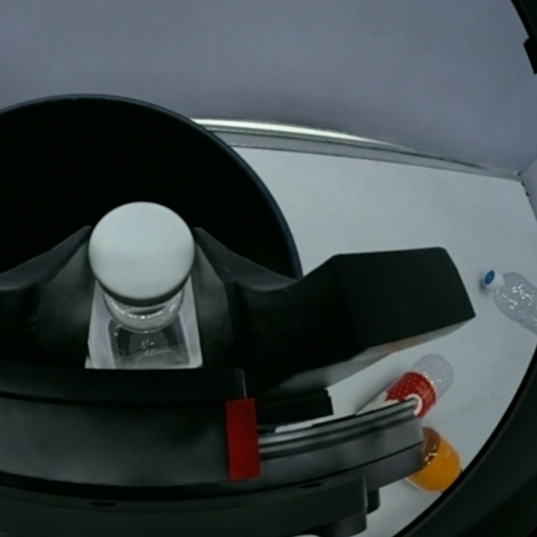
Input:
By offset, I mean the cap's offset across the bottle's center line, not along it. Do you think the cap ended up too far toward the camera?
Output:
No
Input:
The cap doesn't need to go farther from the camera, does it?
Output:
No, it doesn't.
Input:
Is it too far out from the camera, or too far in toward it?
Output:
Too far out from the camera, 1.5 mm.
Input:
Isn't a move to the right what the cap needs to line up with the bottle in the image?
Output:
No
